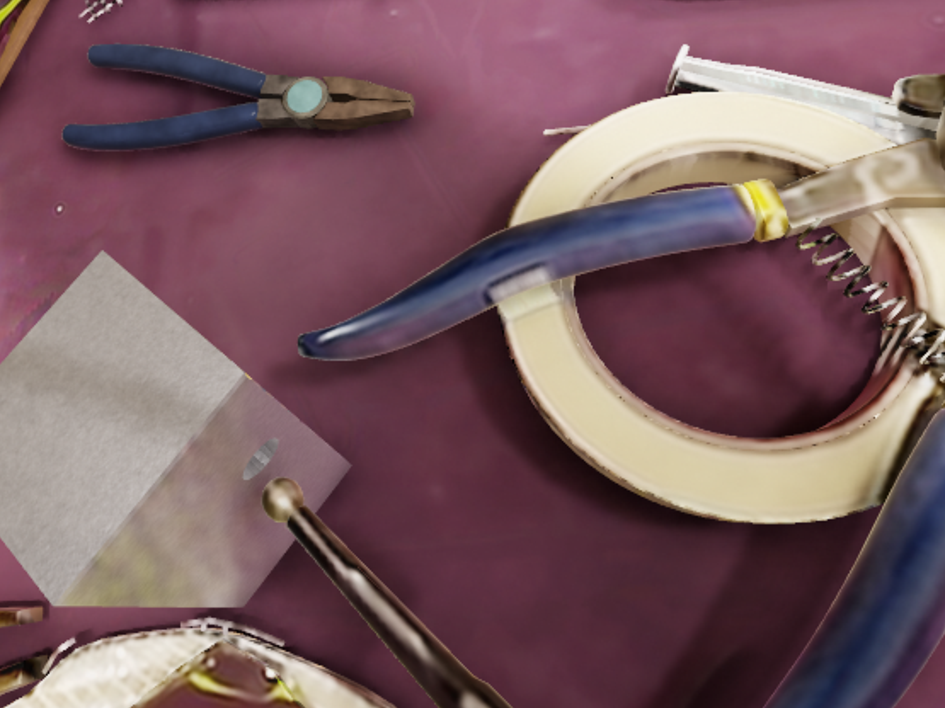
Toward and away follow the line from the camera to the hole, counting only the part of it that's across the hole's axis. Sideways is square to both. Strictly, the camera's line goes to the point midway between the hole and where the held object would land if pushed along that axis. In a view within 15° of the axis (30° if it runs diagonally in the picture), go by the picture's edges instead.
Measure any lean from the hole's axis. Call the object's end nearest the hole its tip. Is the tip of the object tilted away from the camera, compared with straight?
Yes

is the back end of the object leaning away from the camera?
no

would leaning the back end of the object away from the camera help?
yes

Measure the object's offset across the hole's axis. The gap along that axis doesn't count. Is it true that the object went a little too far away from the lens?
Yes

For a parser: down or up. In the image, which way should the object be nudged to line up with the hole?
up

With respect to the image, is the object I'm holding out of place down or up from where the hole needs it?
down
